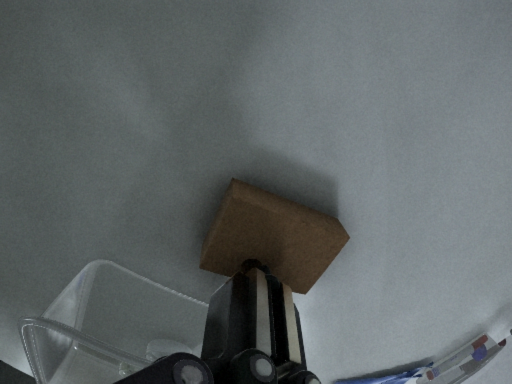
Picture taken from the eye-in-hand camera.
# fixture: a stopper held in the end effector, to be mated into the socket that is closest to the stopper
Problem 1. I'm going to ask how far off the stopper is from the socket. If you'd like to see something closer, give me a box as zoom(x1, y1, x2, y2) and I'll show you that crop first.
zoom(210, 220, 310, 320)
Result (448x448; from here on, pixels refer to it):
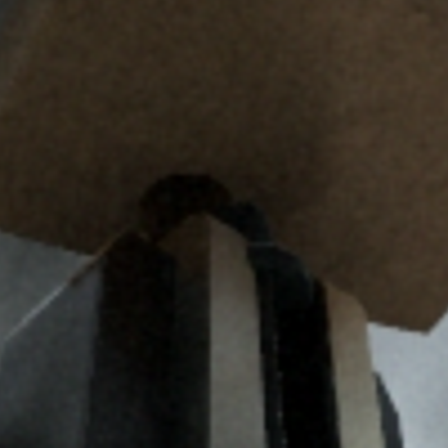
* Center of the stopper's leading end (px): [234, 221]
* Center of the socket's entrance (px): [184, 210]
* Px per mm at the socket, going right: 11.3
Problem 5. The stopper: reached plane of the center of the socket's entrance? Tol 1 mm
Yes
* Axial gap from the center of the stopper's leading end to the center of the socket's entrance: 0.6 mm
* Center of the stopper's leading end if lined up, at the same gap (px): [185, 214]
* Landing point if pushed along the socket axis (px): [234, 217]
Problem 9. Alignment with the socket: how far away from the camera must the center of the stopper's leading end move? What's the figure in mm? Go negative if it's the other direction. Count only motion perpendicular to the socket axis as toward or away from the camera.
-1.8
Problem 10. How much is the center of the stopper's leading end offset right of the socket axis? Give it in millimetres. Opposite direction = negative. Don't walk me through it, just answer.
4.3
